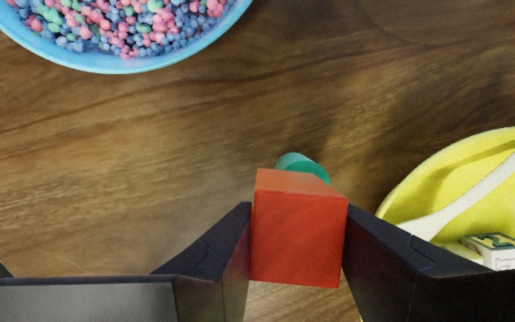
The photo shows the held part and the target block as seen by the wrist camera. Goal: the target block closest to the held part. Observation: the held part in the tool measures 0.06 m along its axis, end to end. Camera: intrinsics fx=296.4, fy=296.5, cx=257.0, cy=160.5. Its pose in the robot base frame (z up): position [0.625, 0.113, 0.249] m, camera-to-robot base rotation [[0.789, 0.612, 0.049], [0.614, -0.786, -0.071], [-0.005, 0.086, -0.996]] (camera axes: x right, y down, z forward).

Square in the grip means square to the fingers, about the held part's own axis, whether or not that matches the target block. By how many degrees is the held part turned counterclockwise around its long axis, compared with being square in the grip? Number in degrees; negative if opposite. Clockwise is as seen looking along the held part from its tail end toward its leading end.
-6
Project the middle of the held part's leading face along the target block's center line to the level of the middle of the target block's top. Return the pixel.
(281, 193)
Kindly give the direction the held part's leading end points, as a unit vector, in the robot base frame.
[0.01, 0.00, -1.00]
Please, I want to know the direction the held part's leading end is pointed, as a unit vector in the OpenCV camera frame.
[0.01, -0.08, 1.00]
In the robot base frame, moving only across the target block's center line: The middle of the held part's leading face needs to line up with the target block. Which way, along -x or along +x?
+x
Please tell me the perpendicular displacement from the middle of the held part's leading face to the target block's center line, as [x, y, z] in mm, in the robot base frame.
[7.1, 11.3, 0.0]
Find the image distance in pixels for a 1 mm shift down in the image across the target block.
1.8
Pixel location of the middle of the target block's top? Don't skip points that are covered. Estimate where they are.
(304, 185)
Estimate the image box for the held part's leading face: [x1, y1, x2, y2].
[252, 167, 314, 229]
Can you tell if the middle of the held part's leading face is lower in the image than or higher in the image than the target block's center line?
lower
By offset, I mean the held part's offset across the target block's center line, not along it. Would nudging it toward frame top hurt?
No
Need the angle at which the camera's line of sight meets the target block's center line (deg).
13°
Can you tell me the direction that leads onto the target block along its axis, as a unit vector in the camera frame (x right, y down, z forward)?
[0.01, -0.09, 1.00]
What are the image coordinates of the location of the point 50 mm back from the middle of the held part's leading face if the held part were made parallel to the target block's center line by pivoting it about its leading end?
(295, 230)
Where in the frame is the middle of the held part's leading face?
(283, 198)
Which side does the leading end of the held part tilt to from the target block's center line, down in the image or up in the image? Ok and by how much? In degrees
0°
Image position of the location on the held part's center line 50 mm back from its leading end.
(294, 229)
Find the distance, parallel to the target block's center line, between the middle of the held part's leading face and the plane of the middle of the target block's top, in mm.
Can't tell exactly from nearly end-on: probably 3 to 20 mm. A side view would help.
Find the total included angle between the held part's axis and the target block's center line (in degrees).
1°
